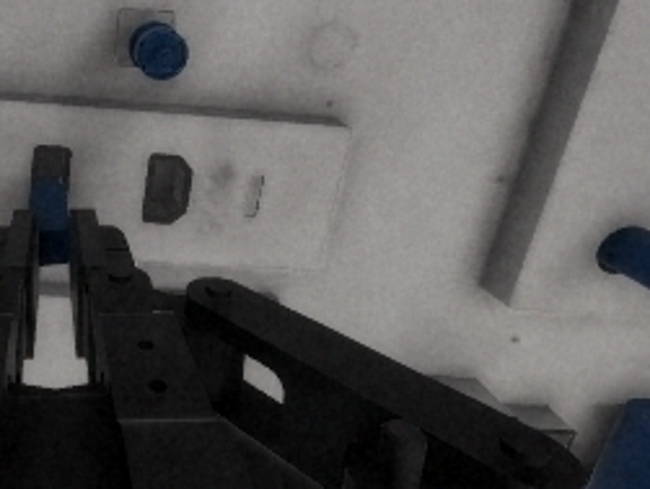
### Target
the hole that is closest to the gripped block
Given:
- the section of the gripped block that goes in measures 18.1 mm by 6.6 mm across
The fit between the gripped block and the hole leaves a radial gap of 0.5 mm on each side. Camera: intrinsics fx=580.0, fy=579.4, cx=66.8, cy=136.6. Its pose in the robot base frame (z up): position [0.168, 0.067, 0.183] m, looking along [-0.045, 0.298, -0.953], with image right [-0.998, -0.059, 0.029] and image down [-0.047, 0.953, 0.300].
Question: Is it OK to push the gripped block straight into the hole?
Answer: No. Roll the gripped block 11° clockwise, as seen from its rear end. Move the gripped block 3.2 mm toward the camera. Then push it straight in.

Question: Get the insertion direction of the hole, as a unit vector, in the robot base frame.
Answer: [0.00, 0.00, -1.00]

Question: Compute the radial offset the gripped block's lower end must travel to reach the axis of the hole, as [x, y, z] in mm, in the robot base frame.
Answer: [0.5, -3.2, 0.0]

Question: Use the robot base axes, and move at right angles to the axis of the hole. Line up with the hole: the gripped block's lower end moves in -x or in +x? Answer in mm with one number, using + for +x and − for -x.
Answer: +0.5

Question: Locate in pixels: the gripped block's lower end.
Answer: [51, 204]

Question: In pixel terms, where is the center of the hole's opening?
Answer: [49, 182]

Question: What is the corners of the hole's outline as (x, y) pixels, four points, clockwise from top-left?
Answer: [39, 151], [64, 153], [59, 211], [35, 210]

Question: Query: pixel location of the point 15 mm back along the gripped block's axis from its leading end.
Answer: [52, 226]

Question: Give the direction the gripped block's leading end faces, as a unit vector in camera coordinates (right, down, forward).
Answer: [-0.05, -0.30, 0.95]

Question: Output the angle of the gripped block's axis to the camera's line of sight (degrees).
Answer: 24°

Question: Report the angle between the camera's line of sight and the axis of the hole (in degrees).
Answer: 22°

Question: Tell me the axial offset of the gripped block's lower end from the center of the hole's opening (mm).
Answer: 9.2 mm

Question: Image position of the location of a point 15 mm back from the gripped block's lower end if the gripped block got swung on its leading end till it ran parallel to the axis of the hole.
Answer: [51, 226]

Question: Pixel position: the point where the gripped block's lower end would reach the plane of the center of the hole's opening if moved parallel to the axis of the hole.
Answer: [51, 191]

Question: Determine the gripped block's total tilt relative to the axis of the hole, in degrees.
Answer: 1°
